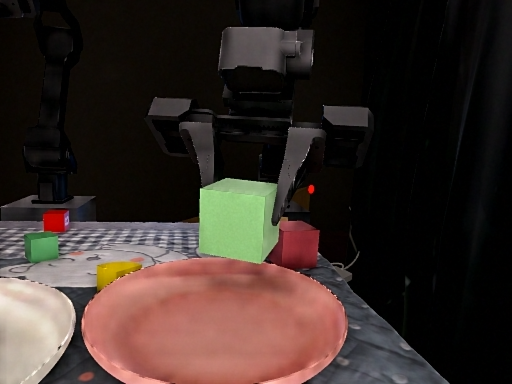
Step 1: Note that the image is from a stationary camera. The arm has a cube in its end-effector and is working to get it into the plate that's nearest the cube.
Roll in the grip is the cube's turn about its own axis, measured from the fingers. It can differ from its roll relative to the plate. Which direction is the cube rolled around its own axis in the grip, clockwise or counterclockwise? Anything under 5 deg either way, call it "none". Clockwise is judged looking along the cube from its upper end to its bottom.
Clockwise
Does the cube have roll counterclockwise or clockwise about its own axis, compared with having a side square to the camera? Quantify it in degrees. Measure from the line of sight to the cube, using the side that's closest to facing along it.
Clockwise, 19 deg
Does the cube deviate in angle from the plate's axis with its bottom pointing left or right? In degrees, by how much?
0 deg
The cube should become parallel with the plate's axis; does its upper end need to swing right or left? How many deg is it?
0 deg
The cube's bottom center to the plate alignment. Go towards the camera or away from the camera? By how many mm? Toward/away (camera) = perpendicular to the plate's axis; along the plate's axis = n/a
Towards, 8 mm
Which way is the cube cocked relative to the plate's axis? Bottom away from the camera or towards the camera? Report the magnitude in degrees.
Away, 4 deg
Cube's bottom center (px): (240, 246)
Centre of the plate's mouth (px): (220, 299)
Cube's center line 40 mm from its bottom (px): (242, 198)
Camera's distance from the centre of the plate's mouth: 29.1 cm
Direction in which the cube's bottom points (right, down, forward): [-0.05, 0.97, 0.22]
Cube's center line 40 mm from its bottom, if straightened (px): (243, 197)
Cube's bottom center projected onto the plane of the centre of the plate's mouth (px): (238, 296)
